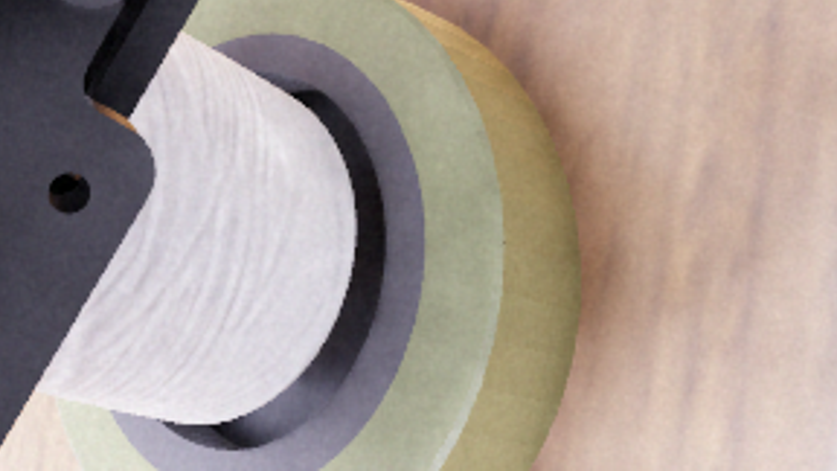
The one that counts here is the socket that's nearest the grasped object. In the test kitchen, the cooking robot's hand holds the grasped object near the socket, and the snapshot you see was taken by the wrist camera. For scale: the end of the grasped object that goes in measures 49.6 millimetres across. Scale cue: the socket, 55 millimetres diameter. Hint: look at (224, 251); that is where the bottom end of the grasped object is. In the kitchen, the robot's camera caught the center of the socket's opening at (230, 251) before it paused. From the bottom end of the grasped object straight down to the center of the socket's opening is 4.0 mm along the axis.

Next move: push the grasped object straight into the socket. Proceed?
No. Swing the grasped object's rear end 5° toward the bottom of the picture, pivoting on its leading end. Shift the grasped object 2.7 mm to the far side. Then push it straight in.
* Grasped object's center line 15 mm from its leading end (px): (152, 223)
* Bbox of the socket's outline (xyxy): [106, 71, 385, 450]
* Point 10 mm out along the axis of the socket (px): (182, 238)
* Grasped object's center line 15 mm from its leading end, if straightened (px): (148, 231)
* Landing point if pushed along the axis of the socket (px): (243, 256)
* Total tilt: 5°
